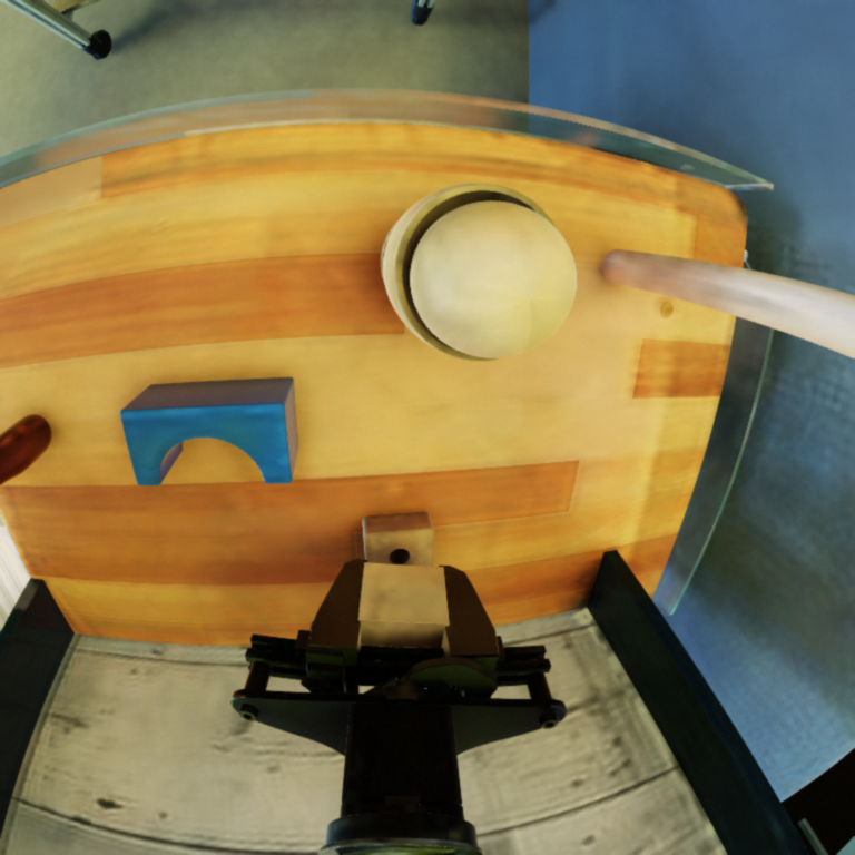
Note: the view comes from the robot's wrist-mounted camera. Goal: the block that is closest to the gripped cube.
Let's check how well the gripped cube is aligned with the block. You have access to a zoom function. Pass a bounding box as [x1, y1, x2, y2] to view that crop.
[220, 470, 450, 700]
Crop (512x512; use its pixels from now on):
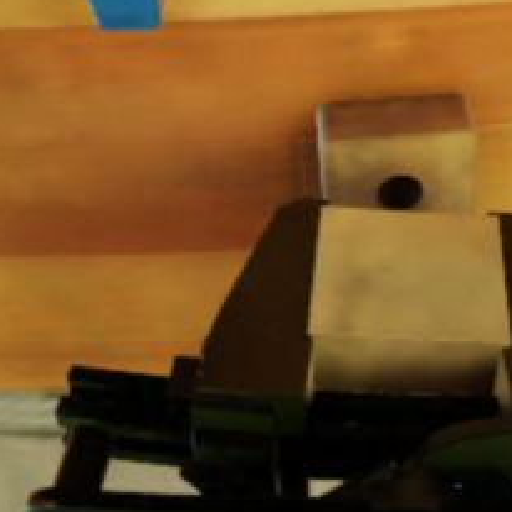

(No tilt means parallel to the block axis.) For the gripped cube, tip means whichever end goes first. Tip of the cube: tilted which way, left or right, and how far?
8° to the right

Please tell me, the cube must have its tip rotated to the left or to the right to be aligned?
To the left.

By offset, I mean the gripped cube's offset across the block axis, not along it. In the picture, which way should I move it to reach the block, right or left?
right

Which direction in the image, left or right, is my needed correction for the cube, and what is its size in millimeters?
Right, 2.0 mm

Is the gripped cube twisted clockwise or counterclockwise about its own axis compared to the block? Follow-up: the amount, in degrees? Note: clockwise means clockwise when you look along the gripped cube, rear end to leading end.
clockwise, 4°

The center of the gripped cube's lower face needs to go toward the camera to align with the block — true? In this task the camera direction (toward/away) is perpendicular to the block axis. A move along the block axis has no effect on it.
no

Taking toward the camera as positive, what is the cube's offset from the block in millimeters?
3.0 mm
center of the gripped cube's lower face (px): x=404, y=270
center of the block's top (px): x=401, y=196
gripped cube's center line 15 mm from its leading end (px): x=404, y=333
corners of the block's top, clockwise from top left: x=319, y=143, x=479, y=130, x=475, y=242, x=328, y=256
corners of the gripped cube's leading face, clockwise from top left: x=321, y=205, x=498, y=214, x=479, y=326, x=319, y=317
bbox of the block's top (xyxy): [319, 130, 479, 256]
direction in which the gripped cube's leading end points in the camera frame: [-0.04, -0.41, 0.91]
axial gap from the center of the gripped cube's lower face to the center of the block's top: 23.2 mm
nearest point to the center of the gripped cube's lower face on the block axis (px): x=418, y=279
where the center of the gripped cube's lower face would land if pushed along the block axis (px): x=388, y=187
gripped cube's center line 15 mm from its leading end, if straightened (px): x=416, y=332
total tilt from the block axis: 8°
